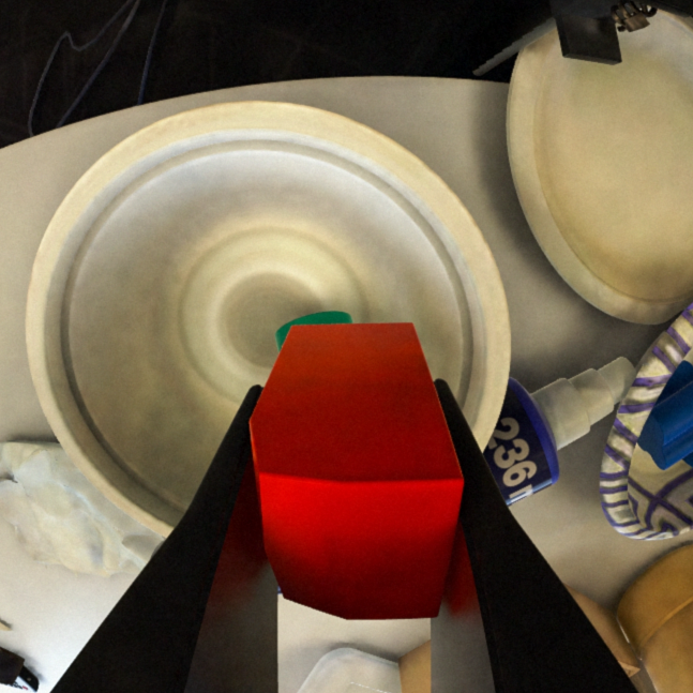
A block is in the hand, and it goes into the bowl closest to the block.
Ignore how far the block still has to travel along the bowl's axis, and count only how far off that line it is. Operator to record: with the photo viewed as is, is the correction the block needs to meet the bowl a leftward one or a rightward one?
Leftward
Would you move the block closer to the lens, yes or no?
No
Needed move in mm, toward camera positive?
-13.6 mm
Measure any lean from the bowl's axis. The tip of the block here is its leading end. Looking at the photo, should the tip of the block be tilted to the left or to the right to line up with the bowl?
To the left.
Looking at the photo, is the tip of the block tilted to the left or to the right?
To the right.
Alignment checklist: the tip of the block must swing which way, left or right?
left
